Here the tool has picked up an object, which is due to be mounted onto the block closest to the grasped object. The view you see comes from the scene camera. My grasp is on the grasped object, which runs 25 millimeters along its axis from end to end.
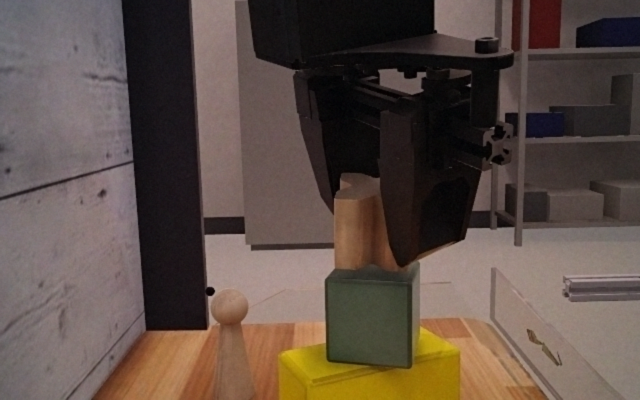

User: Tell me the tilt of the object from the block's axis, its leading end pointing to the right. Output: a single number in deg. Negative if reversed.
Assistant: -2
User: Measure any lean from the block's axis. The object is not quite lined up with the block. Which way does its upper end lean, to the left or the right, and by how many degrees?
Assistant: To the right, 2°
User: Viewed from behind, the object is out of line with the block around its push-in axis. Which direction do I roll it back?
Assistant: Clockwise
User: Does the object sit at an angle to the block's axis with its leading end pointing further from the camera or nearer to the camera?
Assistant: further
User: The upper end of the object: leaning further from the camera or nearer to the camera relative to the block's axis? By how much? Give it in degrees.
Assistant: 14 degrees nearer
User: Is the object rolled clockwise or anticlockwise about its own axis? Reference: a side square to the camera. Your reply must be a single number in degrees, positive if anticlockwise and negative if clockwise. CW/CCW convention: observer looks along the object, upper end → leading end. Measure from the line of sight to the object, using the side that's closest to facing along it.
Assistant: -2
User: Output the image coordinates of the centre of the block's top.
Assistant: (374, 268)
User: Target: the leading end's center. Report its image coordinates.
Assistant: (373, 253)
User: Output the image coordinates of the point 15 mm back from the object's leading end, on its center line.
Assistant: (374, 213)
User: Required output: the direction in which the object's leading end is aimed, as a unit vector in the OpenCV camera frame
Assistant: [0.02, 0.92, 0.39]
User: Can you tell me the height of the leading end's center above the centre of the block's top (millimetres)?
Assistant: 5.3
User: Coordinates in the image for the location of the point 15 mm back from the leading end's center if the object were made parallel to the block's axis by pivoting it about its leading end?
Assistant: (373, 210)
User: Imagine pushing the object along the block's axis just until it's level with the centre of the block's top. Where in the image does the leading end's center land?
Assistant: (373, 268)
